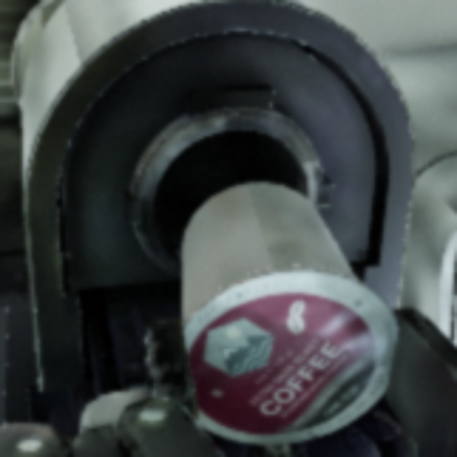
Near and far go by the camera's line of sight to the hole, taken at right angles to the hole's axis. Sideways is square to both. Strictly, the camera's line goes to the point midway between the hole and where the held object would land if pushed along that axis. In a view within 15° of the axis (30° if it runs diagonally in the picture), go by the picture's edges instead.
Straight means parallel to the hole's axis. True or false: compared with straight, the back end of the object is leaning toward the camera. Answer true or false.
false
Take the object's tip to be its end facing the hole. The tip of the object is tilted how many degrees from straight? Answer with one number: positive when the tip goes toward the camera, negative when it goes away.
+3.1°
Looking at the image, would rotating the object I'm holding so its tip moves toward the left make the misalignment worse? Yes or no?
No
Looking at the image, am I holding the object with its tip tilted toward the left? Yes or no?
No
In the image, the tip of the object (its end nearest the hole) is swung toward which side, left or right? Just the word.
right
